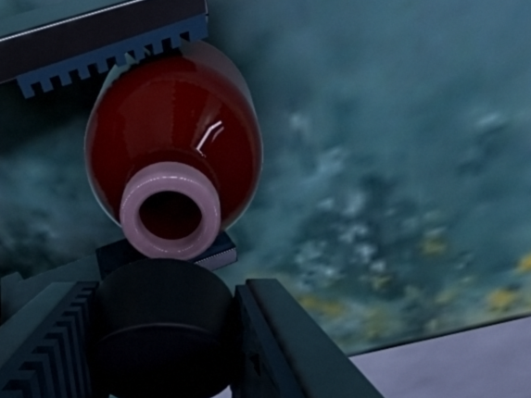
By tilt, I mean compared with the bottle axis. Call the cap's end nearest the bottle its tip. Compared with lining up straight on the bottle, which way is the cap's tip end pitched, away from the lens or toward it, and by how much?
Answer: Toward the lens, 2°
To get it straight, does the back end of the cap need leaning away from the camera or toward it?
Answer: Toward the camera
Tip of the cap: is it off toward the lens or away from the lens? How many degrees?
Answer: Toward the lens, 2°
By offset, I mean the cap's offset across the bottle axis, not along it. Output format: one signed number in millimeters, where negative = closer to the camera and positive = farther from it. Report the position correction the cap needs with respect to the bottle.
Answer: -4.1
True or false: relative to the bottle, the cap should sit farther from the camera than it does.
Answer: False
